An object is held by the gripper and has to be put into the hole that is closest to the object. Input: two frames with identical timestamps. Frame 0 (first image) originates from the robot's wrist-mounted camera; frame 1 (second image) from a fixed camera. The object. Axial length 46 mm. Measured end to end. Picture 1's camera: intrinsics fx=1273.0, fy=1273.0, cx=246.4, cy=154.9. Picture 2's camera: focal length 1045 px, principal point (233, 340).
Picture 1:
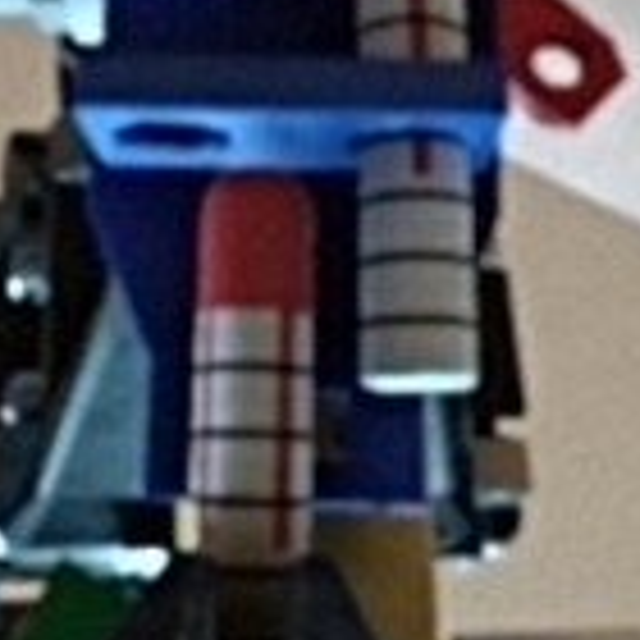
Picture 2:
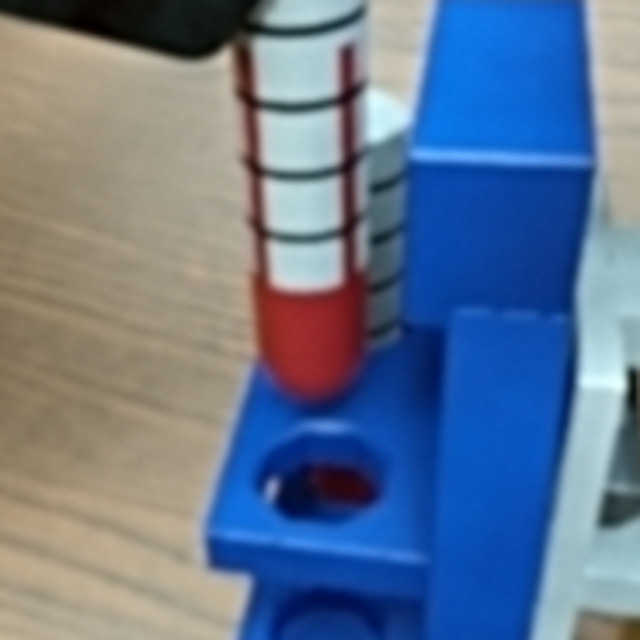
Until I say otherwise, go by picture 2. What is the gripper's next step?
Move the object 7.7 mm towards the camera. Then push it straight in.
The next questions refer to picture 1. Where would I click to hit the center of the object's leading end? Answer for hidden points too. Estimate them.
(259, 173)
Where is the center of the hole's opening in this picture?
(174, 137)
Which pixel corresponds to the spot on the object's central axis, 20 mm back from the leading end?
(252, 418)
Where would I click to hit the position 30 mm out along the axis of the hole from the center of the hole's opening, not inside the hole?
(161, 499)
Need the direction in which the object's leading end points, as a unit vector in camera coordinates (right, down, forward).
[0.03, -0.97, 0.26]
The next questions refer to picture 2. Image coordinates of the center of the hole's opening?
(321, 470)
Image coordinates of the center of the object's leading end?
(312, 373)
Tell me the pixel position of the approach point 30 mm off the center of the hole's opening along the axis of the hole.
(312, 129)
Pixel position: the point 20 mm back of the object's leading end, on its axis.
(303, 160)
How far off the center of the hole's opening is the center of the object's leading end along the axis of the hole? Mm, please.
3.6 mm
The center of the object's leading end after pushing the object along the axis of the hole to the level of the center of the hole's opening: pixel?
(313, 405)
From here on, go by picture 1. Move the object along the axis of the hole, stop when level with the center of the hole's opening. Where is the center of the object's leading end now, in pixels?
(260, 132)
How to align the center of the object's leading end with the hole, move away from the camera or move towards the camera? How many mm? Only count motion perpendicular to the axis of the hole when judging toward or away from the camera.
2.5 mm away
